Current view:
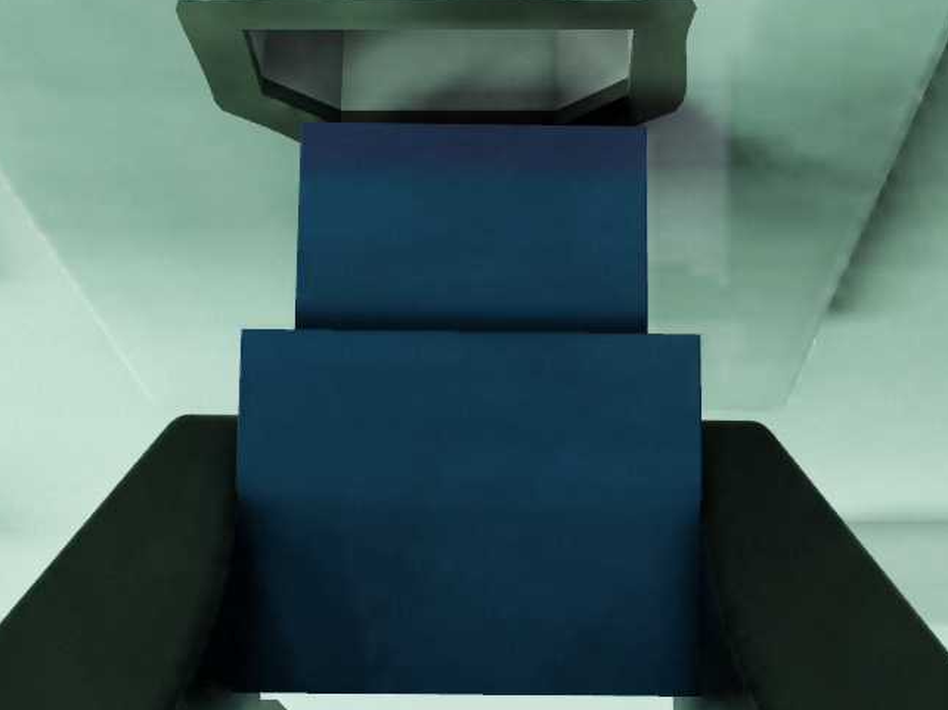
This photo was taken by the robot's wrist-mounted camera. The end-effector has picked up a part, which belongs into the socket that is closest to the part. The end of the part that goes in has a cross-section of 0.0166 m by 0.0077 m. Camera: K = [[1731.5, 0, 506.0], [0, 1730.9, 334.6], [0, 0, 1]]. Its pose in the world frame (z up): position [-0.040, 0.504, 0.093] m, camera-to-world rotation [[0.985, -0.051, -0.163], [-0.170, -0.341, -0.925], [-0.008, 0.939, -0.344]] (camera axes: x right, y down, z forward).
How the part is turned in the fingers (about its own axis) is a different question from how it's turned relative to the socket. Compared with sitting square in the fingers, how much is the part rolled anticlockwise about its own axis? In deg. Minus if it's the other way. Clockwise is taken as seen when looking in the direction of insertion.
0

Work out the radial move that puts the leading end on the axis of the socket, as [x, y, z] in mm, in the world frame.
[-1.3, 2.3, 0.0]

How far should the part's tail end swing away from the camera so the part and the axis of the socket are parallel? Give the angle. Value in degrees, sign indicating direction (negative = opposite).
-10

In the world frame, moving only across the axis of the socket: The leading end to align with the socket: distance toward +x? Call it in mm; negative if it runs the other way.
-1.3

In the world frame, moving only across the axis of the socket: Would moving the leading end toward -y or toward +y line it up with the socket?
+y

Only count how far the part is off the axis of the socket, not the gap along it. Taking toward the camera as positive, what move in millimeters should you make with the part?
1.9 mm

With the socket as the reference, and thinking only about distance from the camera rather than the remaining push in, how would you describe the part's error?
Further from the camera than the target

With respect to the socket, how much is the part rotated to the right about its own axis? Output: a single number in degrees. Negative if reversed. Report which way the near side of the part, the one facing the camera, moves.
0

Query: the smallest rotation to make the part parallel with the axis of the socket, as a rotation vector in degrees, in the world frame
[-10, 2, 0]

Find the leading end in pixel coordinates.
(474, 147)

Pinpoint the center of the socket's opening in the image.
(439, 80)

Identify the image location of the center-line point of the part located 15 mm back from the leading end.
(470, 445)

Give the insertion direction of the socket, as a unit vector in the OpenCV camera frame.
[0.01, -0.94, 0.34]

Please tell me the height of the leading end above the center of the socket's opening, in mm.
2.7

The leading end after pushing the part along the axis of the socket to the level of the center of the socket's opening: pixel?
(474, 100)
